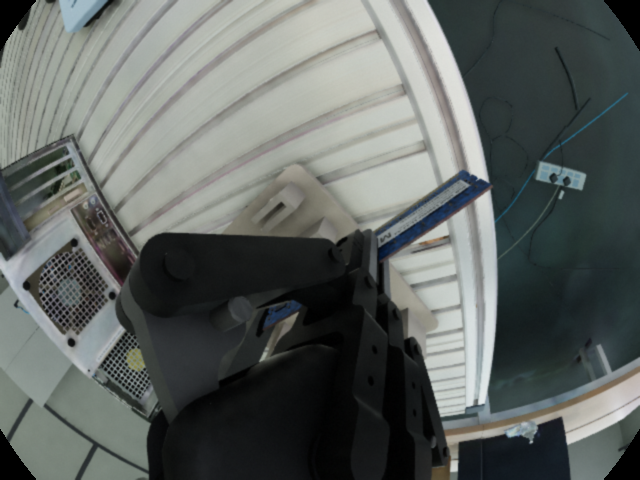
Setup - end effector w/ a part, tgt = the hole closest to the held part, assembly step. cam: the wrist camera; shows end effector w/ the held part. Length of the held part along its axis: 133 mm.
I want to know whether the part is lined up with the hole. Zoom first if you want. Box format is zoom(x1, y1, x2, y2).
zoom(160, 200, 420, 460)
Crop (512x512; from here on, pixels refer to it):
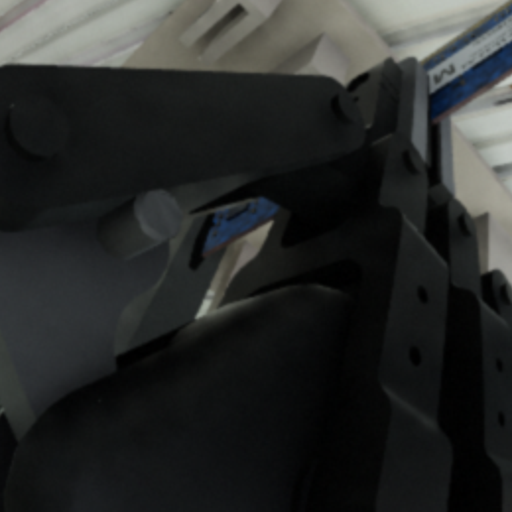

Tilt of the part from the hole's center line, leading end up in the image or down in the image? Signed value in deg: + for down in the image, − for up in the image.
4

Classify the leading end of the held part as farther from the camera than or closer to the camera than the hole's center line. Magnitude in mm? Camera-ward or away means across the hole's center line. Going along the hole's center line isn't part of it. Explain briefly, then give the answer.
Leading end at (215, 220), hole at (209, 231)
Gap along the axis ≈ 19.9 mm
Pushed straight in, it lands at (180, 237)
Its miss has a component of 29.2 px closer to the camera
Scale that way ≈ 2.28 px/mm
Offset = 29.2 / 2.28 = 12.8 mm
So: closer, 12.8 mm

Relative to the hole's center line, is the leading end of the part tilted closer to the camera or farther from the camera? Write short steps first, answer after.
Leading end at (215, 220)
50 mm back along its center line: (347, 140)
If it were straight, that would be at (337, 158)
The difference has a component of 20.8 px farther from the camera
At about 2.17 px/mm, that's 20.8 / 2.17 = 9.6 mm
Its rear end leans asin(9.6 / 50) = 11° that way, so its leading end points closer to the camera
So: closer

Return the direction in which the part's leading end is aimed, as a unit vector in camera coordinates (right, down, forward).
[-0.77, 0.54, 0.34]

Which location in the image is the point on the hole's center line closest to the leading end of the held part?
(245, 214)
